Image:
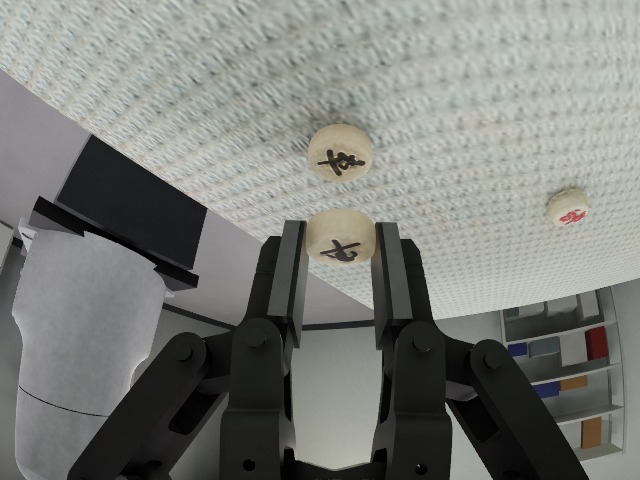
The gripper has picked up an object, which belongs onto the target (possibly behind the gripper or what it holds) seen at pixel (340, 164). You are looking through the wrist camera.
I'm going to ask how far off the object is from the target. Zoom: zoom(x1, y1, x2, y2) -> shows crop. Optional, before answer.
zoom(250, 120, 410, 280)
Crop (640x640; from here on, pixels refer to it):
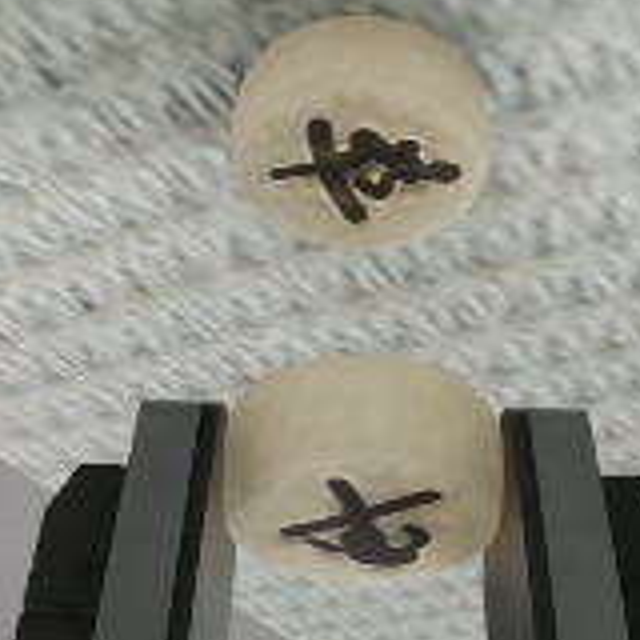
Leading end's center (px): (362, 422)
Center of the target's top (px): (360, 178)
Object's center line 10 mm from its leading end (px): (361, 523)
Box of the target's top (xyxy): [236, 90, 484, 254]
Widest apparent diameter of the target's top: 249 px
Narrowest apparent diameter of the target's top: 163 px
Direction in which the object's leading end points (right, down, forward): [0.04, -0.88, 0.47]
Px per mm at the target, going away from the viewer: 6.9
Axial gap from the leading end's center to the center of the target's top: 23 mm
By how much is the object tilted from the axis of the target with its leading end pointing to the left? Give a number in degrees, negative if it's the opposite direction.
0.7
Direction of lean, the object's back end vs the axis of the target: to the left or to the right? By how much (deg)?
Right, 0.7 degrees
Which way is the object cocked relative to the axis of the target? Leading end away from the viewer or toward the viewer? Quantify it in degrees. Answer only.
Away, 1.2 degrees
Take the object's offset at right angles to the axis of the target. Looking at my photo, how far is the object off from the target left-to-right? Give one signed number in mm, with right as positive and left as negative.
+1 mm
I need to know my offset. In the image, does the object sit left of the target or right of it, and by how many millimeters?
Right of it, 1 mm
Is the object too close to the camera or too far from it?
Too far
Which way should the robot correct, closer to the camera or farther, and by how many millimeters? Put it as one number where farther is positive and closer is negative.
-6 mm
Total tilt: 1.4 degrees
